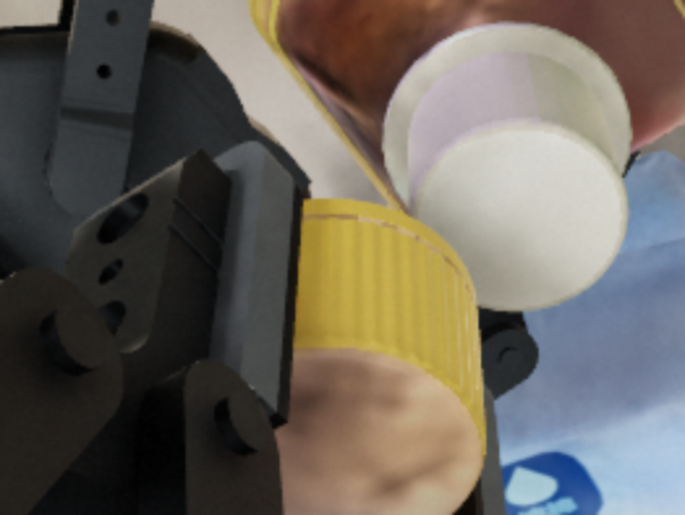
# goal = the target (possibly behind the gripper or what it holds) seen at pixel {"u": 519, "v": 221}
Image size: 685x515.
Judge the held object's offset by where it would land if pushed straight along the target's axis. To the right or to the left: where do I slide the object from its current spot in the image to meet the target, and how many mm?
To the right, 21.5 mm
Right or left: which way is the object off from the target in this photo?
It's off to the left.
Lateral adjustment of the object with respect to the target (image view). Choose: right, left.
Right
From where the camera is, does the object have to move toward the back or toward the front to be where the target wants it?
front
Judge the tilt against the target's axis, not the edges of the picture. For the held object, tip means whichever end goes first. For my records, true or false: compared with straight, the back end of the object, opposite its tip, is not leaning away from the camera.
False
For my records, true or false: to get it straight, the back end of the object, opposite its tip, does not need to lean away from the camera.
True
